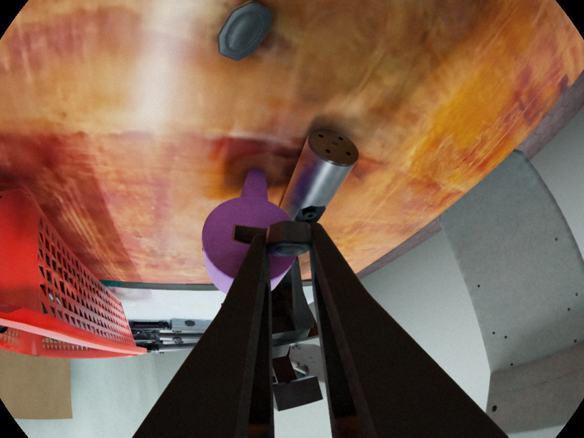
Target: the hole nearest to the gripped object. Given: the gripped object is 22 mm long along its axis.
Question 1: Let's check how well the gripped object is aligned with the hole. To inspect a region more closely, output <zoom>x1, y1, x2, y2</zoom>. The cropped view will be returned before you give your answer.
<zoom>210, 170, 370, 330</zoom>
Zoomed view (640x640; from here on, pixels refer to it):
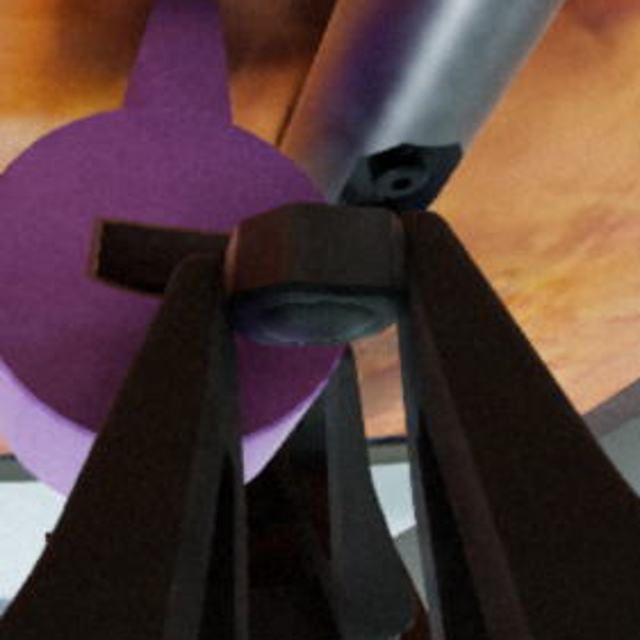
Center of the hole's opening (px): (166, 261)
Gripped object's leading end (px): (292, 312)
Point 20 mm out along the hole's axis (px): (194, 158)
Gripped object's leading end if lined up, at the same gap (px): (185, 192)
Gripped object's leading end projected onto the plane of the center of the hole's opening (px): (260, 369)
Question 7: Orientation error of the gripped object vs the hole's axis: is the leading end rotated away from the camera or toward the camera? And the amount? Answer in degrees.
14.8° away
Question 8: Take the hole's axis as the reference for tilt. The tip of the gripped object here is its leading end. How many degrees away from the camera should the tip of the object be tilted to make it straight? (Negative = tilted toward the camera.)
-14.8°
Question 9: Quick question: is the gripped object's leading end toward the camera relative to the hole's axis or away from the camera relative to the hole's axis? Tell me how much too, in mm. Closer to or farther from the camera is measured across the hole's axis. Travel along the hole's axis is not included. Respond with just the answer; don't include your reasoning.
8.2 mm toward
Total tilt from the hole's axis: 14.8°
